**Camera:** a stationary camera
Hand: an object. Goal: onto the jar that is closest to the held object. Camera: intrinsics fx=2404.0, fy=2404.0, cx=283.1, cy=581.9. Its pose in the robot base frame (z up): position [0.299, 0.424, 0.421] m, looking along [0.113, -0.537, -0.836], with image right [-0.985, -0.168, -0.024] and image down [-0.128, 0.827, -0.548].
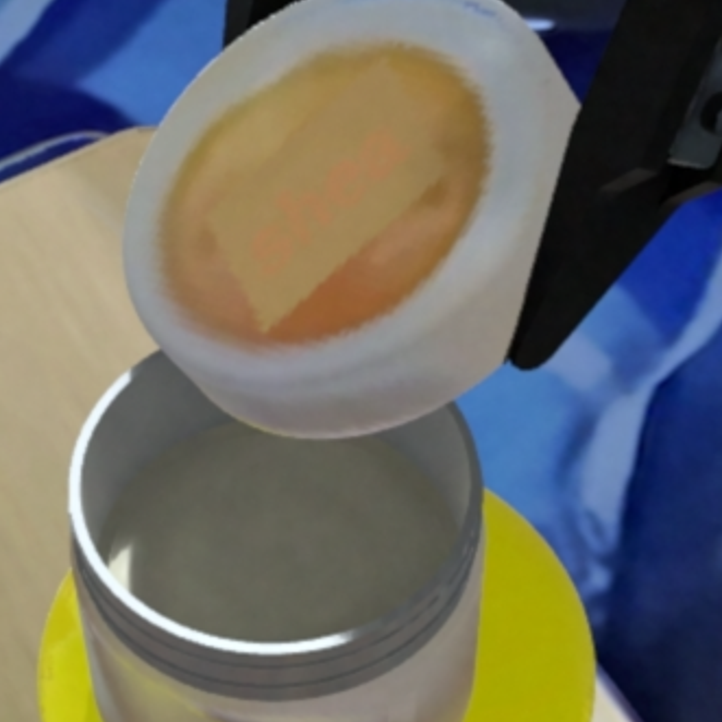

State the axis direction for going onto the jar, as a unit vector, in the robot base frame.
[0.00, 0.00, -1.00]
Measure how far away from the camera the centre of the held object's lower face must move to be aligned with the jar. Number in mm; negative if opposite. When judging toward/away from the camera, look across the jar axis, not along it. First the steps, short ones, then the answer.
Bottom at [375, 232], jar at [274, 477]
Gap along the axis ≈ 25.4 mm
Pushed straight on, it lands at [374, 341]
Its miss has a component of 134.7 px further from the camera
Scale that way ≈ 5.22 px/mm
Offset = 134.7 / 5.22 = 25.8 mm
Final answer: -25.8
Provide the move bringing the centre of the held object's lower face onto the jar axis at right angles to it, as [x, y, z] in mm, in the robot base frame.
[10.9, 28.1, 0.0]
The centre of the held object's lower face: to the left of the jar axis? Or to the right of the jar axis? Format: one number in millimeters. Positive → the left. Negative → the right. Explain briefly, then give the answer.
Bottom at [375, 232], jar at [274, 477]
Gap along the axis ≈ 25.4 mm
Pushed straight on, it lands at [374, 341]
Its miss has a component of 102.2 px to the right
Scale that way ≈ 6.55 px/mm
Offset = 102.2 / 6.55 = 15.6 mm
Final answer: -15.6
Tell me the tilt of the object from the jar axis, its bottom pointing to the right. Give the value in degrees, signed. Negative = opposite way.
25
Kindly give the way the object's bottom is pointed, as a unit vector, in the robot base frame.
[-0.41, -0.15, -0.90]
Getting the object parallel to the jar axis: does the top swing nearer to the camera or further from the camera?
further
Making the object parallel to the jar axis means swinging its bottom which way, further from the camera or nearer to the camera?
nearer
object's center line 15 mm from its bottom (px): [331, 175]
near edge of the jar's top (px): [274, 654]
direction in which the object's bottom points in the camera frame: [0.45, 0.42, 0.79]
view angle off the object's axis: 43°
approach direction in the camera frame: [0.02, 0.55, 0.84]
